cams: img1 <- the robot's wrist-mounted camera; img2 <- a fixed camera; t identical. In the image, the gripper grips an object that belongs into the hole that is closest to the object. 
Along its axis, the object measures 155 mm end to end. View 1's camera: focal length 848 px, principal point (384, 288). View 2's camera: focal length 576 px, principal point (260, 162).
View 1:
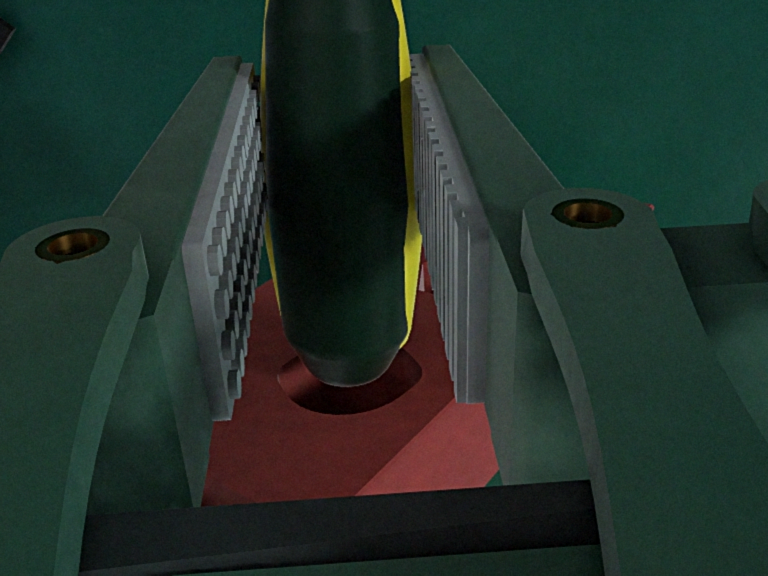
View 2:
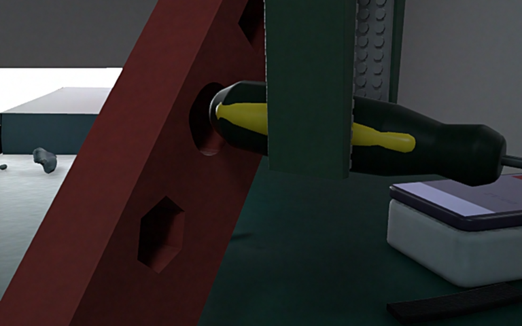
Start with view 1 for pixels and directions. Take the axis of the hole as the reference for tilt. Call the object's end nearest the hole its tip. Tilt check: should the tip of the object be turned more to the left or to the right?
right
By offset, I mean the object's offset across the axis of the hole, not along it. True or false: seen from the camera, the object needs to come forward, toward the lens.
False
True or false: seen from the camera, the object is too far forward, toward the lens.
True
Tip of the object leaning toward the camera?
Yes
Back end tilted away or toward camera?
away
